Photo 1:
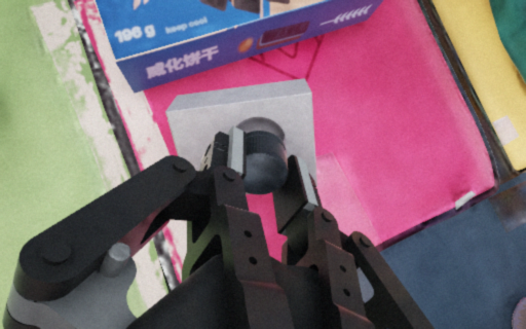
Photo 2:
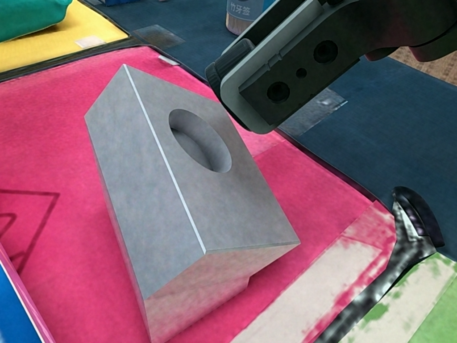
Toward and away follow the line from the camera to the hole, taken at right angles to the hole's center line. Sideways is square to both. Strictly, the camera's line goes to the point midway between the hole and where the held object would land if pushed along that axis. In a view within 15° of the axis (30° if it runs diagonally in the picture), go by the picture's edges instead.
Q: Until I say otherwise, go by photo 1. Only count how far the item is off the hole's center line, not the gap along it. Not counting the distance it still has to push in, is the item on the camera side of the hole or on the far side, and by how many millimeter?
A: On the camera side, 3.9 mm.
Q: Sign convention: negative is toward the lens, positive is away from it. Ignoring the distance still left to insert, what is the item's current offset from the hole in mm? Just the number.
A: -3.9
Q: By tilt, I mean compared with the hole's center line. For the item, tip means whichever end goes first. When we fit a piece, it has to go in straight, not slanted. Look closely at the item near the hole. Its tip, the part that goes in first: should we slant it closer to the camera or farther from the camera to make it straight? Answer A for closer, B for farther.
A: B
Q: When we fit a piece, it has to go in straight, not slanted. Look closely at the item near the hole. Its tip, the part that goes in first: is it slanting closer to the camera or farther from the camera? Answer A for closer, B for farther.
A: A
